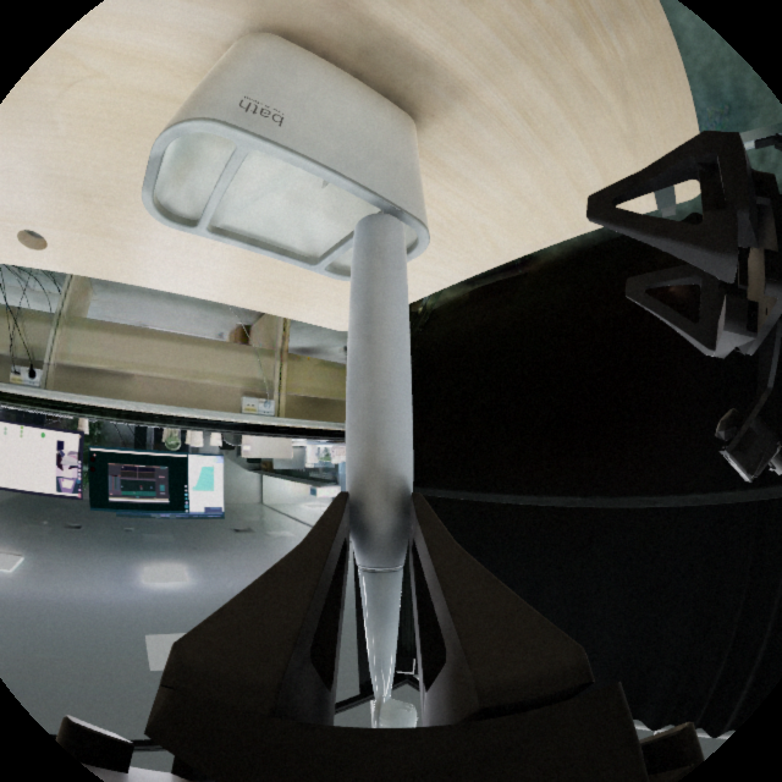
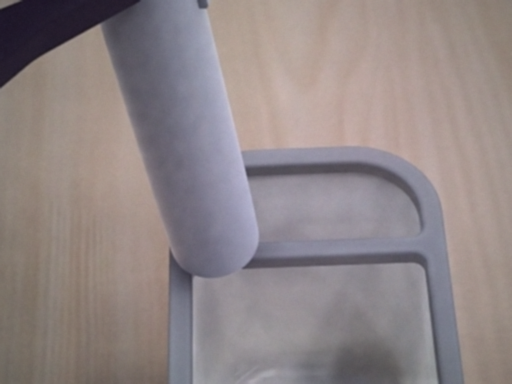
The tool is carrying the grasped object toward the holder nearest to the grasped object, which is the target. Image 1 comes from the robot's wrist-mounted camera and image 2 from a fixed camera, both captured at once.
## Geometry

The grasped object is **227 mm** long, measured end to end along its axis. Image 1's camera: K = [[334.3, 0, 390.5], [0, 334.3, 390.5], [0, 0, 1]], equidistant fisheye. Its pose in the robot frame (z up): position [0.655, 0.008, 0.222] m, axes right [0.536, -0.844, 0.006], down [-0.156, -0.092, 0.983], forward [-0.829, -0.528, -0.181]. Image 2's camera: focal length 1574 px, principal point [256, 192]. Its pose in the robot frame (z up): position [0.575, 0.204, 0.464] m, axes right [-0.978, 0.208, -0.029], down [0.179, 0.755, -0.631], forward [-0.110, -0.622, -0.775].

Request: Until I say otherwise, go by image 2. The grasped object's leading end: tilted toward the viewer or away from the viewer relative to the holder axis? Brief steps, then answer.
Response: If it were straight, the grasped object would be seen about 37° from end-on
It's seen about 33° from end-on
Its back end leans 37 - 33 = 4° toward the viewer, so its leading end points away from the viewer
Answer: away
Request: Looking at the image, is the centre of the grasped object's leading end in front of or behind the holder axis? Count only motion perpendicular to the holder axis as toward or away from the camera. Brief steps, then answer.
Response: Image 2: leading end at [215, 243], holder at [305, 200]
Image 1: leading end at [379, 229], holder at [373, 255]
Let g be the gap along the axis, d the offset away from image 2's camera, and s the offset to the right in image 2
s ≈ -25.7 mm
In image 2 it looks -11.7 mm out along the axis: 0.63 g + 0.78 d + 0.04 s = -11.7
In image 1 it looks 2.5 mm across the axis (right is positive): 0.77 d - 0.64 s = 2.5
Solving: g = 5.5 mm, d = -18.1 mm
Answer: in front
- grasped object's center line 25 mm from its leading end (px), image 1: [379, 268]
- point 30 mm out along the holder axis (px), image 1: [373, 301]
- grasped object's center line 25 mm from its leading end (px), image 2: [201, 192]
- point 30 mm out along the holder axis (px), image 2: [304, 130]
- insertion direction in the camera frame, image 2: [0.03, 0.63, 0.78]
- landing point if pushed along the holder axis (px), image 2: [216, 253]
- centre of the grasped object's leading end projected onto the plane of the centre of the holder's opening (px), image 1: [379, 222]
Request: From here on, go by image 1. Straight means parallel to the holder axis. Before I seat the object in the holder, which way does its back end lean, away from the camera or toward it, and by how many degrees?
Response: Toward the camera, by 7 degrees.
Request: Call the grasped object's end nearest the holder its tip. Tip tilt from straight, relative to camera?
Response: 7° away from the camera.
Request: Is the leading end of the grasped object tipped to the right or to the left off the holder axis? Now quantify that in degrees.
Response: 0°
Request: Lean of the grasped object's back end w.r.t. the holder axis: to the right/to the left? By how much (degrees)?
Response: 0°
